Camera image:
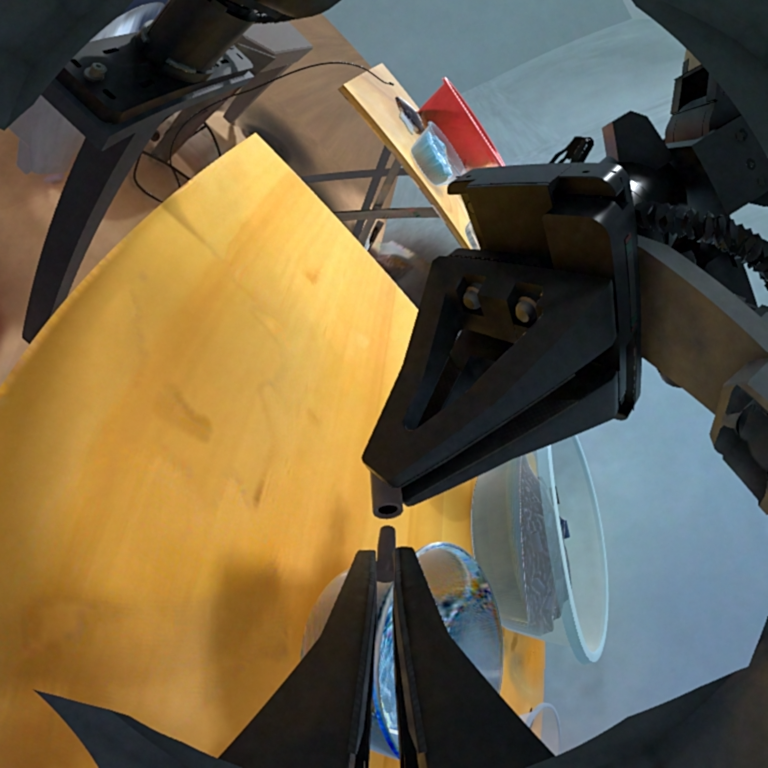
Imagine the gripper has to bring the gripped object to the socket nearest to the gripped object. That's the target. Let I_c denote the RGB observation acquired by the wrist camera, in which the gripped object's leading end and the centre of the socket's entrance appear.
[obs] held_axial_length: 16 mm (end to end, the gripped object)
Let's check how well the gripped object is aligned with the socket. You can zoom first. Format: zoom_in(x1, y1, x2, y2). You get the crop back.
zoom_in(320, 480, 440, 600)
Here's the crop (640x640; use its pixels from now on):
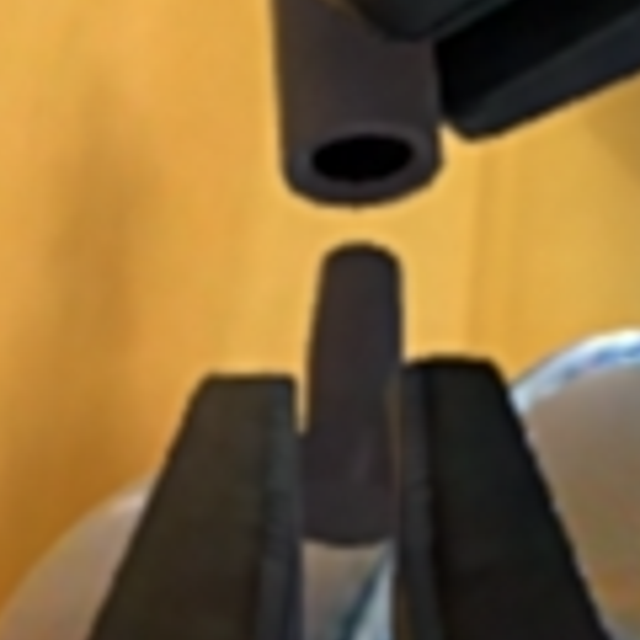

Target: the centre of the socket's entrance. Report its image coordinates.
(363, 166)

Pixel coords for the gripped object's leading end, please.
(361, 267)

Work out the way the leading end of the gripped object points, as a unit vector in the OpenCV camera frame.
[0.06, -0.49, 0.87]

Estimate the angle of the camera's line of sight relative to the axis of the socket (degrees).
57

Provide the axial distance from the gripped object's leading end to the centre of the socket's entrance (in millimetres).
1.8

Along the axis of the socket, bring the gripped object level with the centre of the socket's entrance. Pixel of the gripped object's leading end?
(359, 239)

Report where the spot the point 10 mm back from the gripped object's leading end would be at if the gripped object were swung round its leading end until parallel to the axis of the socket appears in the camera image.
(372, 432)

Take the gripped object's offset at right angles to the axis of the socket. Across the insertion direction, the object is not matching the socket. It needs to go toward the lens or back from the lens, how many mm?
Toward the lens, 7.3 mm.

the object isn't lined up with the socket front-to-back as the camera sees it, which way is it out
back, away from the camera

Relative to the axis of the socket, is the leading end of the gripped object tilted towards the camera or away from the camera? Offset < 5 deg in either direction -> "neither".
away

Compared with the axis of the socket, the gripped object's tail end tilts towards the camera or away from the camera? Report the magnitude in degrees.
9 deg towards

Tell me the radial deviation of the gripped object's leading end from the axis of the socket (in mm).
7.3
